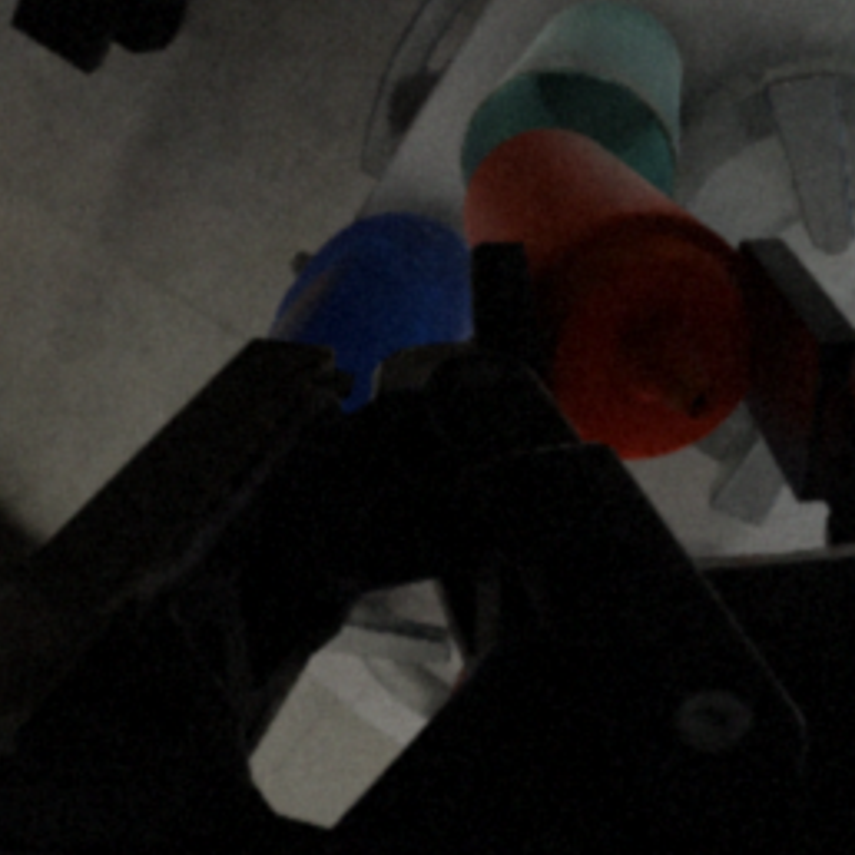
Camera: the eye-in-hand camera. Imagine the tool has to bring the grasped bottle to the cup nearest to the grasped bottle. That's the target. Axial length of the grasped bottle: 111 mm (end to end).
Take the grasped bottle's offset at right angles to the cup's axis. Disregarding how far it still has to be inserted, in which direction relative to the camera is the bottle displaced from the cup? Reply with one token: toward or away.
away
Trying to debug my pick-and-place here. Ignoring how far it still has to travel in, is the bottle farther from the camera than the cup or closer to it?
Farther
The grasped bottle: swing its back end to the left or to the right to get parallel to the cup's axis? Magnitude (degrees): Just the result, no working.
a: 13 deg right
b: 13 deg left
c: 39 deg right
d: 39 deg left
b
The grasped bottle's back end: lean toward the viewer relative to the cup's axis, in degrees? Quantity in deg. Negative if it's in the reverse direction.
20
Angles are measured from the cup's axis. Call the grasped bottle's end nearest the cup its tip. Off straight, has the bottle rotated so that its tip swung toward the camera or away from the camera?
Away from the camera
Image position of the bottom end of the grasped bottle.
(547, 211)
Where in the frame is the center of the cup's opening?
(568, 171)
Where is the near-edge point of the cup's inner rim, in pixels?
(604, 79)
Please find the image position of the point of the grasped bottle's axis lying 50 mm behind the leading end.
(594, 275)
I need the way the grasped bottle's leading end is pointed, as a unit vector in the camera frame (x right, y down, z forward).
[-0.06, -0.19, 0.98]
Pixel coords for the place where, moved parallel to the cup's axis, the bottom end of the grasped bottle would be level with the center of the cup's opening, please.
(560, 177)
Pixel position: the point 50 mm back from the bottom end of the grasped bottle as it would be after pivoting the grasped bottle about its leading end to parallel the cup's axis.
(494, 342)
